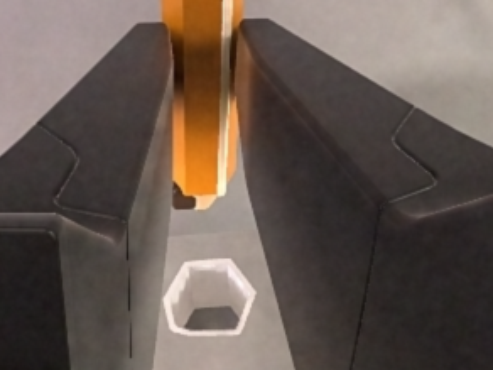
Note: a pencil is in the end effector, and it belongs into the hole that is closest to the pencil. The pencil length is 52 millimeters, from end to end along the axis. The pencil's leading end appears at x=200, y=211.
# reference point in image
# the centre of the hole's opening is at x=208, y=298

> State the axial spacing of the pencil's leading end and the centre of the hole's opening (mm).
16 mm

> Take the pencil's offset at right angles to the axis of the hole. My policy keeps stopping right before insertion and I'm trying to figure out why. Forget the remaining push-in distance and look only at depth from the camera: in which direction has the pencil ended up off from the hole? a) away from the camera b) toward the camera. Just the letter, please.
a

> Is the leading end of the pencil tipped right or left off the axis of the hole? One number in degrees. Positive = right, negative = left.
-4

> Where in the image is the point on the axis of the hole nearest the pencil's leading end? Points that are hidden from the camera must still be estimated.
x=204, y=261

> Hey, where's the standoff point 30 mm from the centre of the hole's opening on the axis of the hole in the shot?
x=199, y=217

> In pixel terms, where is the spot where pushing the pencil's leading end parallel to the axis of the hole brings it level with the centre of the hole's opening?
x=205, y=253

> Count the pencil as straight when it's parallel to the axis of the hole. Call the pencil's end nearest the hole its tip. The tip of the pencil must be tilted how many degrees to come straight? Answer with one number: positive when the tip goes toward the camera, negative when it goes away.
-8°
